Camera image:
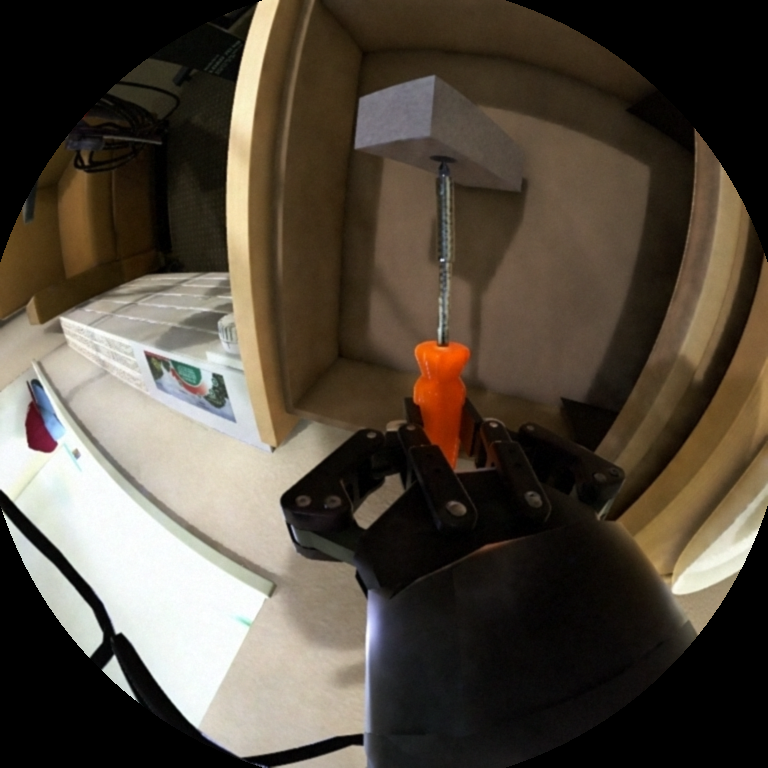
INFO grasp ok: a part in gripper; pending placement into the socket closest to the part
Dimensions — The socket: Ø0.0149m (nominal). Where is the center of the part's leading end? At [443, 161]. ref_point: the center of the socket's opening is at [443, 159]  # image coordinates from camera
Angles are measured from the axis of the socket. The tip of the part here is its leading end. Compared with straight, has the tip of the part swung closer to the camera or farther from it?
farther
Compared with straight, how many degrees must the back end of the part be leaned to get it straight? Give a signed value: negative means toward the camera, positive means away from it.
+10°
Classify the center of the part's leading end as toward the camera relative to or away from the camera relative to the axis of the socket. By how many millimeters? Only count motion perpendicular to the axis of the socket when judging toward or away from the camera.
Can't tell exactly from this view: probably between 3.0 mm toward and 7.0 mm away. A closer look or another angle would help.
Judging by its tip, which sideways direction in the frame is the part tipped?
Left
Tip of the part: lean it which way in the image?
Right
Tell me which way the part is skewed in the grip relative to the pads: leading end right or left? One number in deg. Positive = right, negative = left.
0
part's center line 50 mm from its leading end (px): [445, 247]
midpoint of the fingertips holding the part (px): [435, 410]
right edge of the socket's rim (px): [457, 161]
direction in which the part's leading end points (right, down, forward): [-0.01, -0.93, -0.37]
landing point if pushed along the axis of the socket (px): [443, 160]
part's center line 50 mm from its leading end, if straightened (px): [434, 246]
